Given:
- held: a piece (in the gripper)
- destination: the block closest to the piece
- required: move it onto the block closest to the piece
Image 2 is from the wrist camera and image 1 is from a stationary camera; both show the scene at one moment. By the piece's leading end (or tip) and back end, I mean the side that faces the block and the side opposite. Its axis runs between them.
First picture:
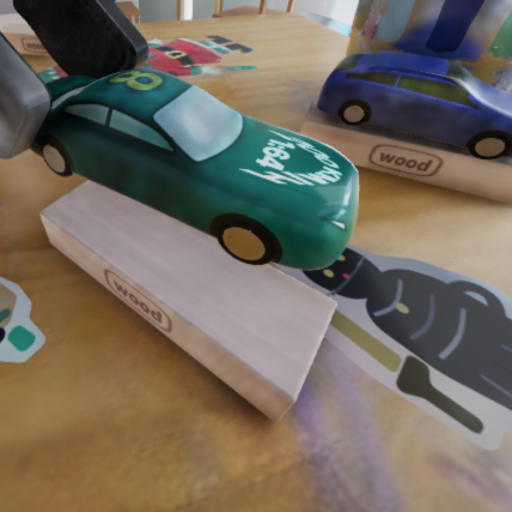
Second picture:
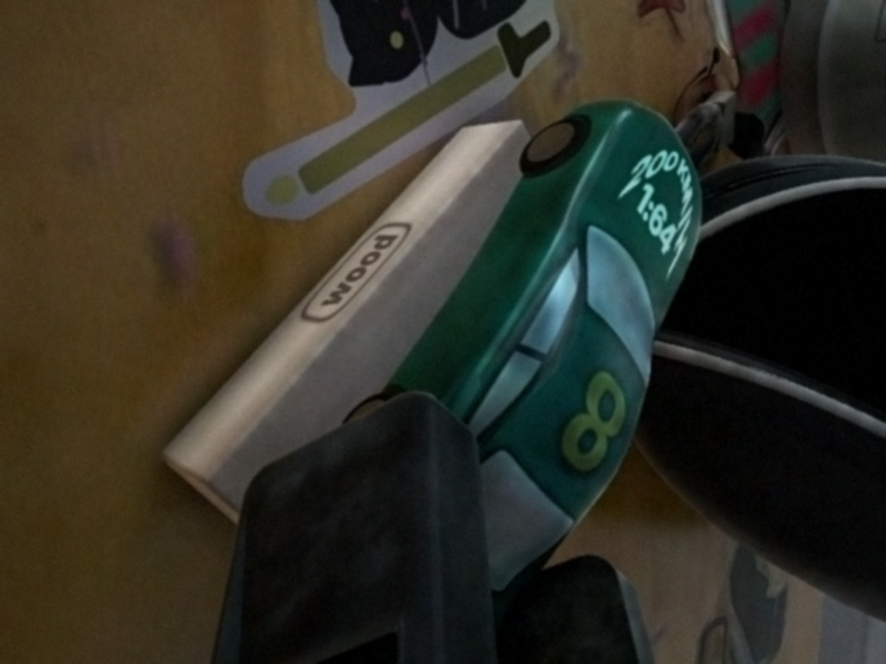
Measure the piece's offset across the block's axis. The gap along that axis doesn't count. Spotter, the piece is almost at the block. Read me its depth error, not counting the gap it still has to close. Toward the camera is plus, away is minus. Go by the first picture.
-5.5 mm

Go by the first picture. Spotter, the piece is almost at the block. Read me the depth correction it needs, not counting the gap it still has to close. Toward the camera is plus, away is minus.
+5.5 mm

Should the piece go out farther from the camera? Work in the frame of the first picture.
No

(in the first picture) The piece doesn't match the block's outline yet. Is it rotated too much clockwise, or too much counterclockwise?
It's rotated too much counterclockwise.

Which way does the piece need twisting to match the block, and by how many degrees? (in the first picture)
Clockwise, 6°

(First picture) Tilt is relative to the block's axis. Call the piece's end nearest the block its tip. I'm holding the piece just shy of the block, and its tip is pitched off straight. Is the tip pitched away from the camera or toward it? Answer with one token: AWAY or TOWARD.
TOWARD

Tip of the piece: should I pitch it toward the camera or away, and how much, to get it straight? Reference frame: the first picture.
Away, 2°

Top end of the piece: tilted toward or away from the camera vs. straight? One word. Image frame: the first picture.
away
